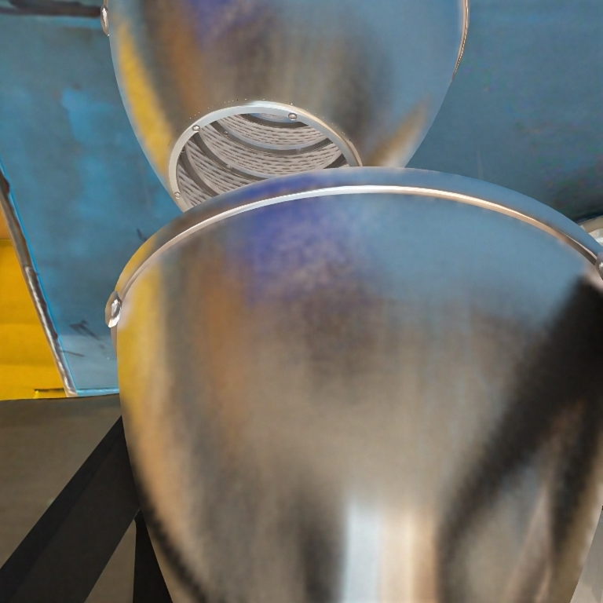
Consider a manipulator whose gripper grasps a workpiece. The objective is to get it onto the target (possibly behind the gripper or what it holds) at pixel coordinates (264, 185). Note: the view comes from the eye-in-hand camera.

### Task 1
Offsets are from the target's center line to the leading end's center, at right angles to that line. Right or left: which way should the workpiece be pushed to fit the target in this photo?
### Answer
It should be pushed to the left.
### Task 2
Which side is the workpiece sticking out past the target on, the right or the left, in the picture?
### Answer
right
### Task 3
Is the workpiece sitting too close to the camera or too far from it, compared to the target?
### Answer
Too far
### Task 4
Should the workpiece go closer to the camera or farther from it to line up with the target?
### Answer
Closer
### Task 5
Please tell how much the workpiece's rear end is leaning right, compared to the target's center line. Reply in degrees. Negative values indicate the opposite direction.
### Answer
+1
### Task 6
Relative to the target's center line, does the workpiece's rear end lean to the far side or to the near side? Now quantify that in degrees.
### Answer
0°
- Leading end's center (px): (363, 351)
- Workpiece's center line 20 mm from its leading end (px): (363, 483)
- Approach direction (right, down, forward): [0.06, -0.79, 0.61]
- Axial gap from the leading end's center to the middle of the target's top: 27.0 mm
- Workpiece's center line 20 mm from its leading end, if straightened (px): (361, 483)
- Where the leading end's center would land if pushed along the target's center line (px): (365, 215)
